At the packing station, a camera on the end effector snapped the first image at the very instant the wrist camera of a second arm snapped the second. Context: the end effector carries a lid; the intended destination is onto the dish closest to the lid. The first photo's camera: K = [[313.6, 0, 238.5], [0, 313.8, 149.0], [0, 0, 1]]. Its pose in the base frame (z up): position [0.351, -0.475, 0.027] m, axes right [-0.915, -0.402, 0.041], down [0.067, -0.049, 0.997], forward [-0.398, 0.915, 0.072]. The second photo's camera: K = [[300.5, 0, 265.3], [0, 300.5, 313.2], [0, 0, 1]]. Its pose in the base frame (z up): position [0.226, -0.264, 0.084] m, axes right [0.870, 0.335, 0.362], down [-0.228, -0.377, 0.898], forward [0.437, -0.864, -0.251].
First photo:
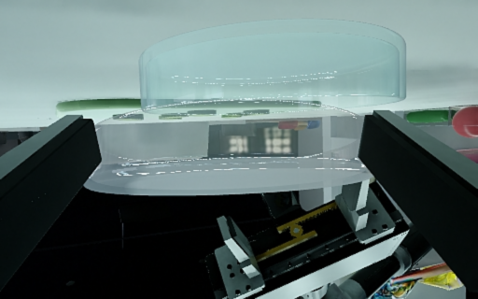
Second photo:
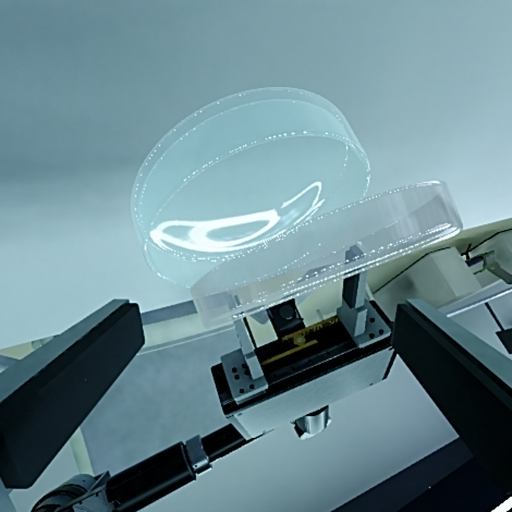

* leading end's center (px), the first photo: (230, 144)
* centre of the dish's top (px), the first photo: (268, 108)
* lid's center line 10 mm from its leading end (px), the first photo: (230, 169)
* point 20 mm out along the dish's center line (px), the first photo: (270, 157)
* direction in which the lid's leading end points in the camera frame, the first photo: [-0.04, -0.98, 0.19]
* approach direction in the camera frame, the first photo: [-0.04, -1.00, -0.07]
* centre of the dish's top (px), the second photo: (262, 233)
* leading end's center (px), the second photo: (309, 248)
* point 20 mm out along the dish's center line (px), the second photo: (279, 273)
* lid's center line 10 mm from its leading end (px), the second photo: (317, 270)
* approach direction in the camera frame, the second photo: [-0.36, -0.90, 0.25]
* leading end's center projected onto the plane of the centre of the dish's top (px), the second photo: (296, 222)
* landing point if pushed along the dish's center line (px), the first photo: (228, 110)
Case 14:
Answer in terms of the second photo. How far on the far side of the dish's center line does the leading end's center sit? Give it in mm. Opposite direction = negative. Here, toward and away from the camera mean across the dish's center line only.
4.4
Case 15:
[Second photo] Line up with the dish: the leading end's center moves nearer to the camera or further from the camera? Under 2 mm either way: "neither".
nearer
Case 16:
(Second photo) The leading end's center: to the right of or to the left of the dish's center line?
right
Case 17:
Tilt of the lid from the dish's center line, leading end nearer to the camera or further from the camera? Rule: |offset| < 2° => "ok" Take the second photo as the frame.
nearer
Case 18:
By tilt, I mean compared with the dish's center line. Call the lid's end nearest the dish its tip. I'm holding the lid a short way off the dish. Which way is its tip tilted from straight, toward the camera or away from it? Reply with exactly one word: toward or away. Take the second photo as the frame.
toward
